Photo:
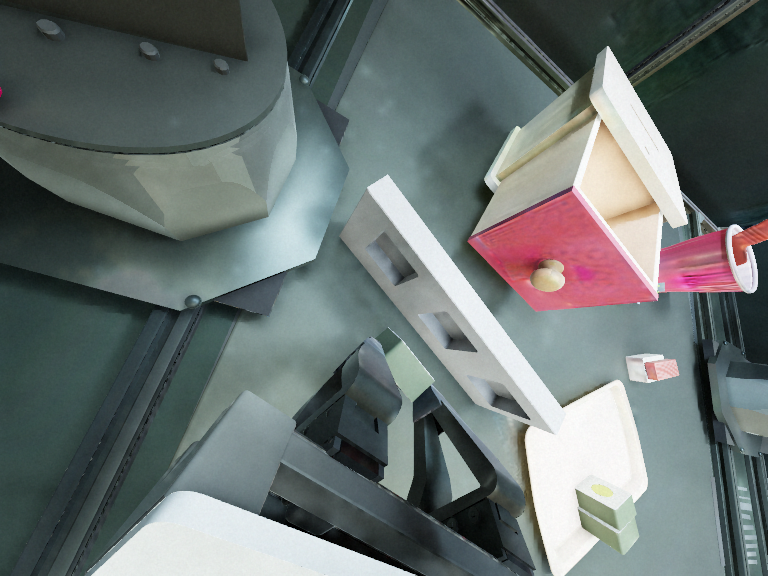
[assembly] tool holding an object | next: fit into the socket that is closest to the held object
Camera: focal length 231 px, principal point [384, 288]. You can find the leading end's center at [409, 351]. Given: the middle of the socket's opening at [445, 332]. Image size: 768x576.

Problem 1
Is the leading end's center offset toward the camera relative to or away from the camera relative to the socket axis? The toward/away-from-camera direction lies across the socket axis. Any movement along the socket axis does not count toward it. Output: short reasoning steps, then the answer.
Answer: Leading end at [409, 351], socket at [445, 332]
Gap along the axis ≈ 34.7 mm
Pushed straight in, it lands at [438, 319]
Its miss has a component of 5.2 px toward the camera
Scale that way ≈ 0.57 px/mm
Offset = 5.2 / 0.57 = 9.1 mm
Answer: Toward

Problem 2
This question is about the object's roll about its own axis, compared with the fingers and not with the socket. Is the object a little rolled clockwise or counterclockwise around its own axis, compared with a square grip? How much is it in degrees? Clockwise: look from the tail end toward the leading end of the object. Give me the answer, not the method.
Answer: 1° clockwise

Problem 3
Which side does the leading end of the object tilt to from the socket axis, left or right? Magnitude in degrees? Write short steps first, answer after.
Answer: Leading end at [409, 351]
10 mm back along its center line: [399, 361]
If it were straight, that would be at [400, 362]
The difference has a component of 1.9 px left
At about 1.47 px/mm, that's 1.9 / 1.47 = 1.3 mm
Its tail end leans asin(1.3 / 10) = 7° that way, so its leading end points right
Answer: 7° right

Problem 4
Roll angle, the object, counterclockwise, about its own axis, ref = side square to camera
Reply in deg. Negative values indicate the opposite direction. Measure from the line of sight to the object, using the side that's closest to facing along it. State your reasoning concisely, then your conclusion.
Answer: Across its leading end, its midline runs from [394, 332] to [424, 370]
Square to the camera, that would run from [392, 331] to [428, 373]
So it's rolled about 28° clockwise
Answer: -28

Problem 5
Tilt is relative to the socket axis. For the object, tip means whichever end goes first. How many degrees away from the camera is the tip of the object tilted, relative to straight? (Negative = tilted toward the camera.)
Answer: -14°

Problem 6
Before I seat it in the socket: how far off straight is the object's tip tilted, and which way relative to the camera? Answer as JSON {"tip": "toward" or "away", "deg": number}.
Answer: {"tip": "toward", "deg": 14}

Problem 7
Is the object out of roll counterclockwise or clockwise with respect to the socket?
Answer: Clockwise

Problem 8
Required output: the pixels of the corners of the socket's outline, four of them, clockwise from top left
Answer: [417, 314], [446, 311], [479, 353], [444, 348]

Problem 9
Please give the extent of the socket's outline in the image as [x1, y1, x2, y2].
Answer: [417, 311, 479, 353]

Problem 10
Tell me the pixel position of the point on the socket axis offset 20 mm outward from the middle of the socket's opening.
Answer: [430, 350]
